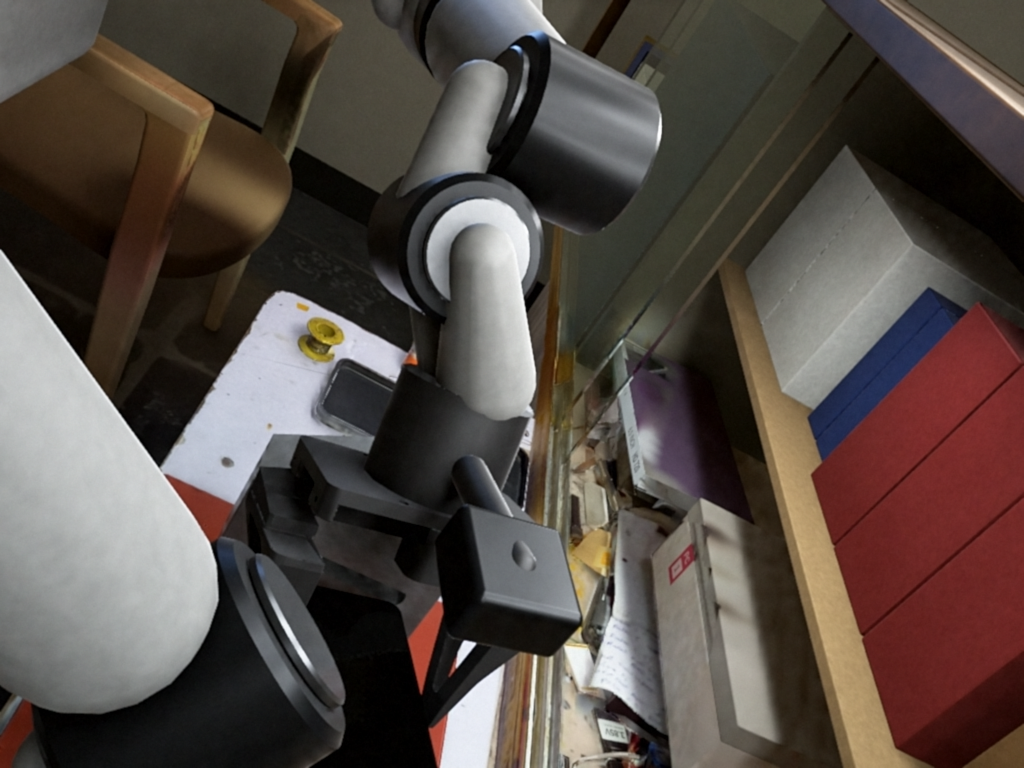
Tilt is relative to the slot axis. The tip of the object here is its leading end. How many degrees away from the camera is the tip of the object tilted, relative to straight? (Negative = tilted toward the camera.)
6°
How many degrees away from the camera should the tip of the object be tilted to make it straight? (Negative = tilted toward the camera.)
-6°
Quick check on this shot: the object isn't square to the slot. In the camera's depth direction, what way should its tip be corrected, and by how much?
Toward the camera, 6°
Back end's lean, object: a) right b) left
a
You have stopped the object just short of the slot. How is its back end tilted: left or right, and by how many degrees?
Right, 17°
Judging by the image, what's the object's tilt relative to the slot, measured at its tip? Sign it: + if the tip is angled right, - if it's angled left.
-17°
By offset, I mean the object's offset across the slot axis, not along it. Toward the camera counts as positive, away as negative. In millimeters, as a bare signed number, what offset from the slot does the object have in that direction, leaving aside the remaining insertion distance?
2
